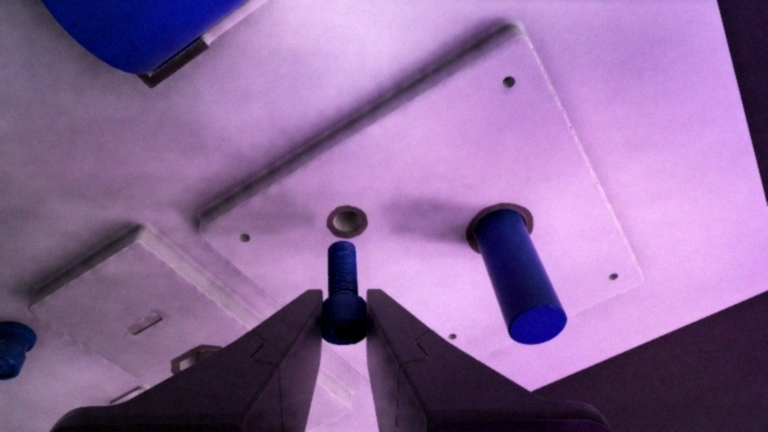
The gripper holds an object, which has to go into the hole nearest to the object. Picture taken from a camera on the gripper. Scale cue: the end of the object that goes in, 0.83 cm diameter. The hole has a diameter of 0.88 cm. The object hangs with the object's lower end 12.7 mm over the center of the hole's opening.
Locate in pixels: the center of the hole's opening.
[347, 222]

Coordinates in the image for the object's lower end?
[341, 249]

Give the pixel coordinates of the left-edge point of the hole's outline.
[332, 223]

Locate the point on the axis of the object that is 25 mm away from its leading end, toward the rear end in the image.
[344, 322]

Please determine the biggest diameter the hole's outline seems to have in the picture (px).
29 px

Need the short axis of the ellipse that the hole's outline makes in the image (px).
22 px

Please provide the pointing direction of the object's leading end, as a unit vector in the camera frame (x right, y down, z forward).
[-0.08, -0.72, 0.69]

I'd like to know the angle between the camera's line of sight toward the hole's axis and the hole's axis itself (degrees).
39 deg

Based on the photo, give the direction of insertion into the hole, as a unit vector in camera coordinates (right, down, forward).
[-0.10, -0.62, 0.78]

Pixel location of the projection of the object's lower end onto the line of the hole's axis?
[349, 249]

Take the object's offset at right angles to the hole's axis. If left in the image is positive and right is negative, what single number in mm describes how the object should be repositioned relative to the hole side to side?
-2 mm

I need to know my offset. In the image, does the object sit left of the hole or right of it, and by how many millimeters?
Left of it, 2 mm

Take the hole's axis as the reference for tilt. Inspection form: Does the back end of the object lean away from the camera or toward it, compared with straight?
The back end leans 8° away from the camera.

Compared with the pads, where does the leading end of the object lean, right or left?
Left
